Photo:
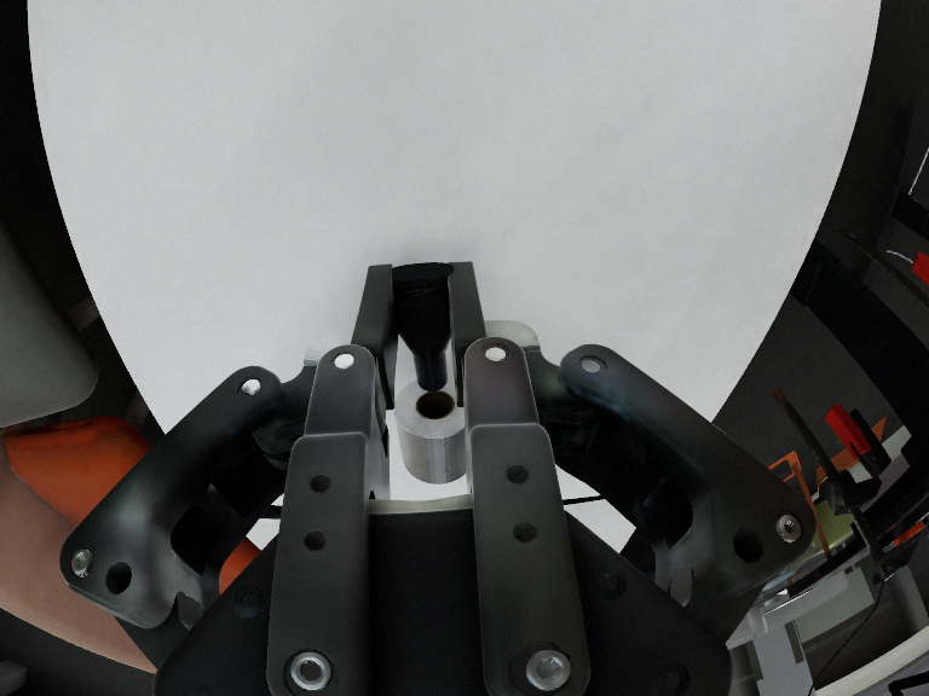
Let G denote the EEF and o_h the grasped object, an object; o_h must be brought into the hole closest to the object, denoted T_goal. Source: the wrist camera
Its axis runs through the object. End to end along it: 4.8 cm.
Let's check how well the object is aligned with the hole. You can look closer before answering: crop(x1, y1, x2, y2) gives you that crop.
crop(350, 240, 550, 440)
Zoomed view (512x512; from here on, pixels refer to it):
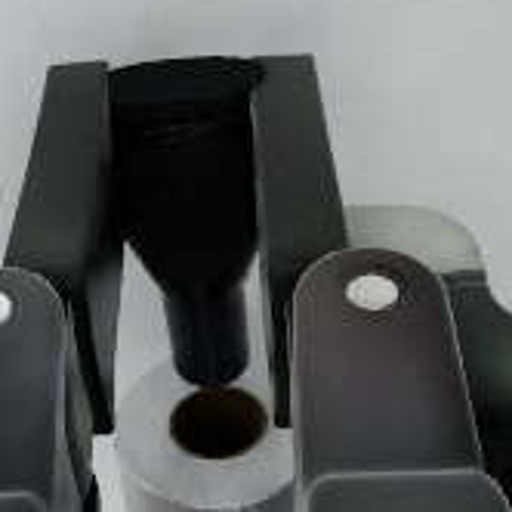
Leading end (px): (211, 358)
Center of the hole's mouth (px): (218, 421)
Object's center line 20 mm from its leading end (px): (199, 257)
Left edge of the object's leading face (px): (172, 361)
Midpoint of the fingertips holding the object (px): (185, 137)
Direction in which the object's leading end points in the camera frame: [0.02, 0.68, 0.73]
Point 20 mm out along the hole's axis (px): (211, 318)
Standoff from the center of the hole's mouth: 10.2 mm
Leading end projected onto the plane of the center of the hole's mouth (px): (214, 408)
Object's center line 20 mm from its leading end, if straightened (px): (204, 244)
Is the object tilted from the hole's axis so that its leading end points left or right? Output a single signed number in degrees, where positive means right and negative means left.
2
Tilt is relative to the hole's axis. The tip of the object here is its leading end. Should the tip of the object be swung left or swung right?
It should be swung left.
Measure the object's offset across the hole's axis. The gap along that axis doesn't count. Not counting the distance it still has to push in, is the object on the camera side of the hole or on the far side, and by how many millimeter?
On the far side, 2.5 mm.
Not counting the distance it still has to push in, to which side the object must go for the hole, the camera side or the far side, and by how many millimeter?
To the camera side, 2.5 mm.
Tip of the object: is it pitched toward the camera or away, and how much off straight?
Away, 6°
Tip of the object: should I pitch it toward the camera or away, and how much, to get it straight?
Toward, 6°
